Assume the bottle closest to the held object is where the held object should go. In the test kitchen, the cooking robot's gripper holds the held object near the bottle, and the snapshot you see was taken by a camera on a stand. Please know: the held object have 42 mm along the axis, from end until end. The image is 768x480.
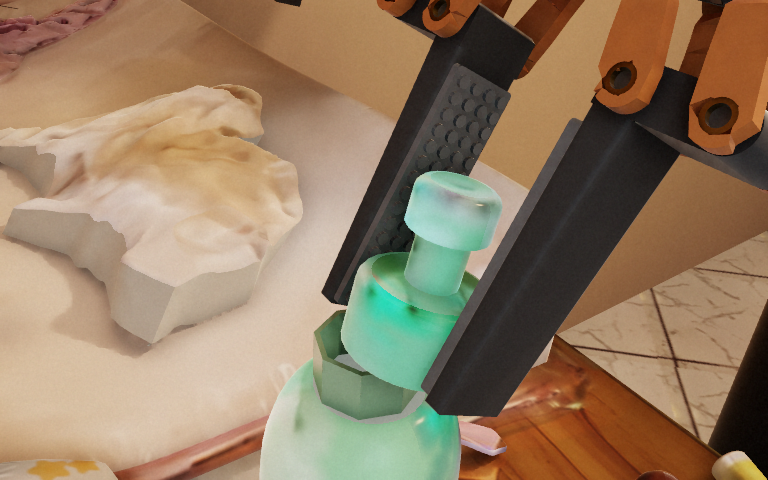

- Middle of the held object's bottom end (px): (409, 348)
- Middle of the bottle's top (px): (369, 338)
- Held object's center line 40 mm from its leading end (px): (458, 193)
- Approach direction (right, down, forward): [-0.06, 0.86, 0.51]
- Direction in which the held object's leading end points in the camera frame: [-0.25, 0.89, 0.39]
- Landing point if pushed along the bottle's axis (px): (407, 367)
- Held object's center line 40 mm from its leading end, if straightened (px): (425, 197)

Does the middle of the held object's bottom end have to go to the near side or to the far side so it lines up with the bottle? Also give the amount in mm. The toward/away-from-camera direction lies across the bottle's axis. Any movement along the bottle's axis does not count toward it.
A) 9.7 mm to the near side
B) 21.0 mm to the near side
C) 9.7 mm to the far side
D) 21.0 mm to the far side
C

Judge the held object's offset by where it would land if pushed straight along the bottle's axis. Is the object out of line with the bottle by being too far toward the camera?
Yes

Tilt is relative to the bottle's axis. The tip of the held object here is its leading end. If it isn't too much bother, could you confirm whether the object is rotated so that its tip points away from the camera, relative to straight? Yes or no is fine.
No

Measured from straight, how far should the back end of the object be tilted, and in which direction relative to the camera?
8°, toward the camera

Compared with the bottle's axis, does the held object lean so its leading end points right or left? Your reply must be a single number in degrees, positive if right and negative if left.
-10
